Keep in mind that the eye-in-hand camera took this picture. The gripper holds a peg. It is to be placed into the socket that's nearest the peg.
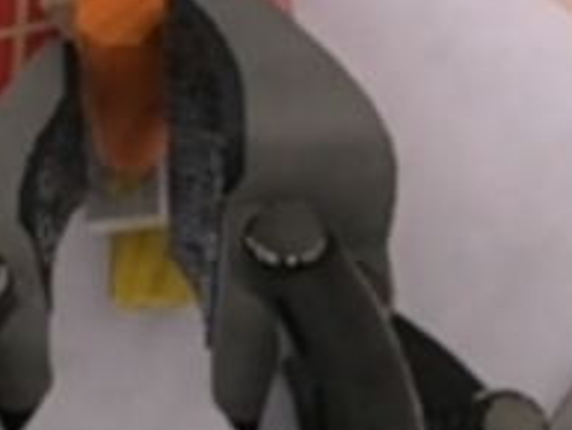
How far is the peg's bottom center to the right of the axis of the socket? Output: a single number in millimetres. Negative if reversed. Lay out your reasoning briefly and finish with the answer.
Bottom at [133, 173], socket at [121, 177]
Gap along the axis ≈ 1.2 mm
Pushed straight in, it lands at [135, 175]
Its miss has a component of 14.3 px right
Scale that way ≈ 4.72 px/mm
Offset = 14.3 / 4.72 = 3.0 mm
Final answer: +3.0
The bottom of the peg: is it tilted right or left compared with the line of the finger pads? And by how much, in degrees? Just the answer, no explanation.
0 deg
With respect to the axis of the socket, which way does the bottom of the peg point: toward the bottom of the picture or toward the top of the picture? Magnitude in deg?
0 deg
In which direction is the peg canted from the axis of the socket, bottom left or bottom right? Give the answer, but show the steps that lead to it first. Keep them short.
Bottom at [133, 173]
50 mm back along its center line: [121, 40]
If it were straight, that would be at [32, 53]
The difference has a component of 86.8 px right
At about 6.34 px/mm, that's 86.8 / 6.34 = 13.7 mm
Its upper end leans asin(13.7 / 50) = 16° that way, so its bottom points left
Final answer: Left
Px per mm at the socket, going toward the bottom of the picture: 4.5
